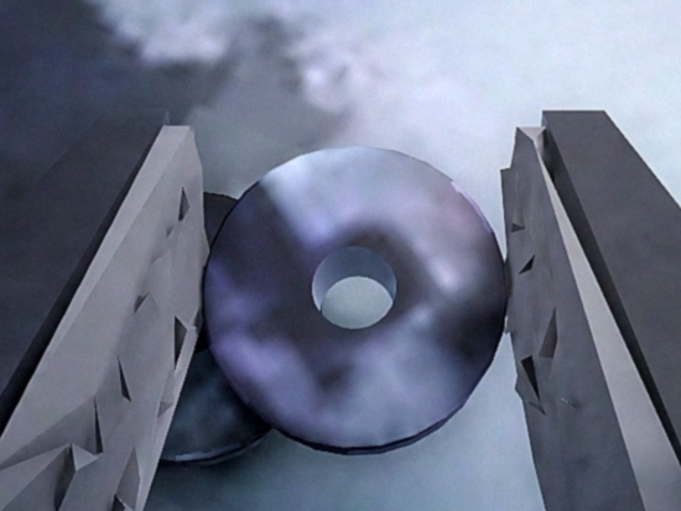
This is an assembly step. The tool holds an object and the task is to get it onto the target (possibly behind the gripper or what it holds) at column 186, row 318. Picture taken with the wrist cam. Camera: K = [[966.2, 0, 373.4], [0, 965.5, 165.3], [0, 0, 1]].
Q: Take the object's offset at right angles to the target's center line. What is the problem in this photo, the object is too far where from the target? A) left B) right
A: B

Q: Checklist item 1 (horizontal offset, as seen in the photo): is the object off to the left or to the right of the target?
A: Right

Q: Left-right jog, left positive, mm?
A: 13.6 mm

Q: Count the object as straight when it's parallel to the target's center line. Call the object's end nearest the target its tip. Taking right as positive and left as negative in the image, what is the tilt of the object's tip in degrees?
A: 7°

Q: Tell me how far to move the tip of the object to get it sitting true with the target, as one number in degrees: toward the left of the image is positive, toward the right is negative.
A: 7°
